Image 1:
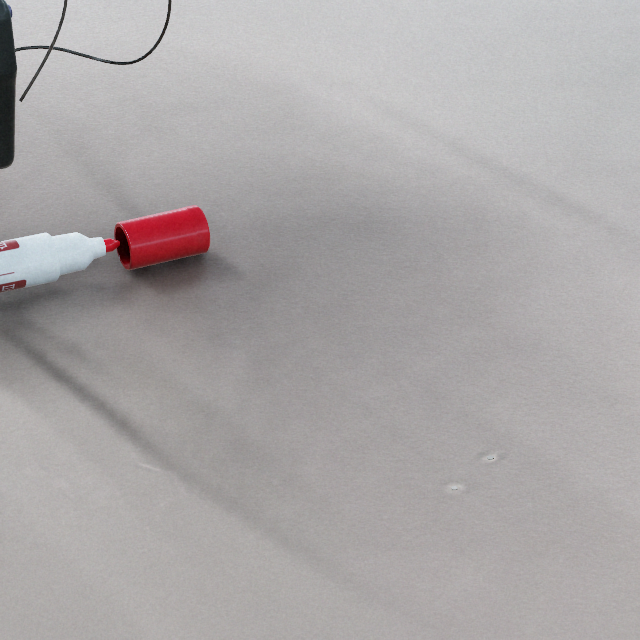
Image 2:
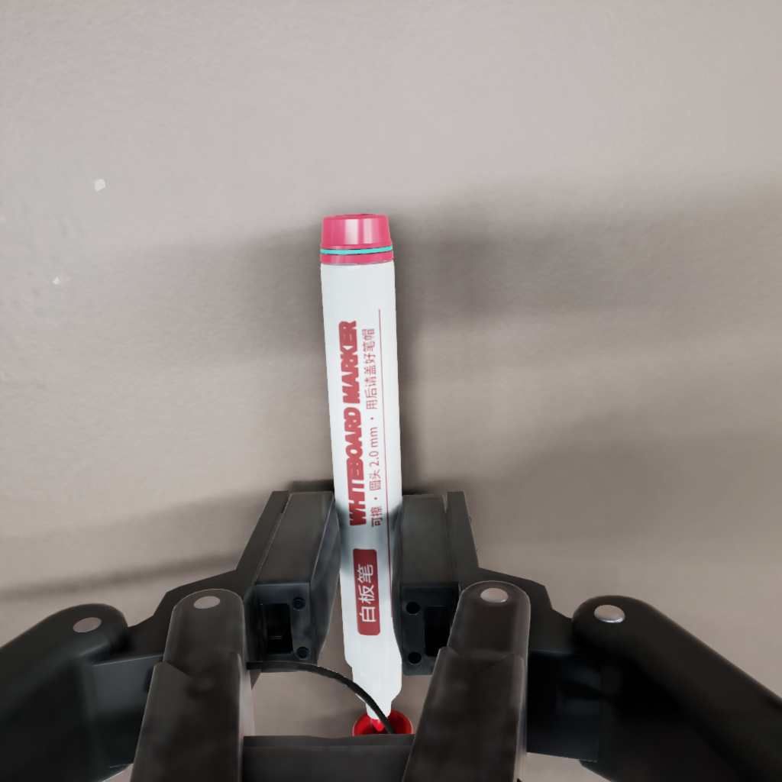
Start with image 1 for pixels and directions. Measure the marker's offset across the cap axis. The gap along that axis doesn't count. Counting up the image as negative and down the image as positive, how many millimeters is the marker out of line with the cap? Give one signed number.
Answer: -1.4 mm
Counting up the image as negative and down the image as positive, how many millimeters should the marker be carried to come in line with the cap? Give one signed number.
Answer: +1.4 mm
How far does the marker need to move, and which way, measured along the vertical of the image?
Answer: 1.4 mm toward the bottom
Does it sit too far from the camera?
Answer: No.
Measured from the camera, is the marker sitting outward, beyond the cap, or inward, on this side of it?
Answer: Inward
